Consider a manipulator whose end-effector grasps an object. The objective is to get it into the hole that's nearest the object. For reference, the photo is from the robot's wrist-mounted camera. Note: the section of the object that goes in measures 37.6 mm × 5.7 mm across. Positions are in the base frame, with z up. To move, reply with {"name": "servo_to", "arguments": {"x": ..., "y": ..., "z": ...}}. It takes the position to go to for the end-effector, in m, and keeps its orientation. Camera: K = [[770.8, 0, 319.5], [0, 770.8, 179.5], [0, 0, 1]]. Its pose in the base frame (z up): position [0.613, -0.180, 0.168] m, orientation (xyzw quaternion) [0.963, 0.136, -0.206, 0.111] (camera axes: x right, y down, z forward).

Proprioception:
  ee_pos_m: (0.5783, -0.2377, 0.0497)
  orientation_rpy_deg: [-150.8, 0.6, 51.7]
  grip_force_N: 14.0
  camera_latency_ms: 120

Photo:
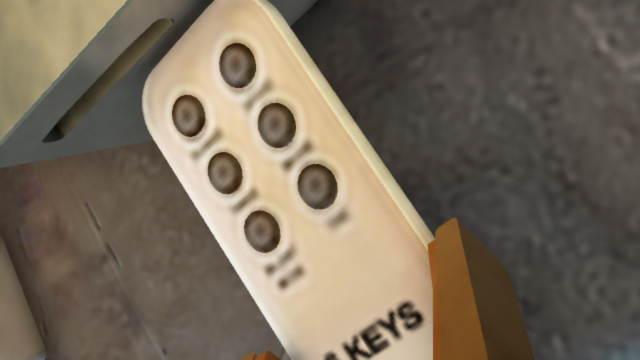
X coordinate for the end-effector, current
0.5783 m

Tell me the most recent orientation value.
[-150.8, 0.6, 51.7]

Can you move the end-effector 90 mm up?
{"name": "servo_to", "arguments": {"x": 0.5783, "y": -0.2377, "z": 0.1397}}
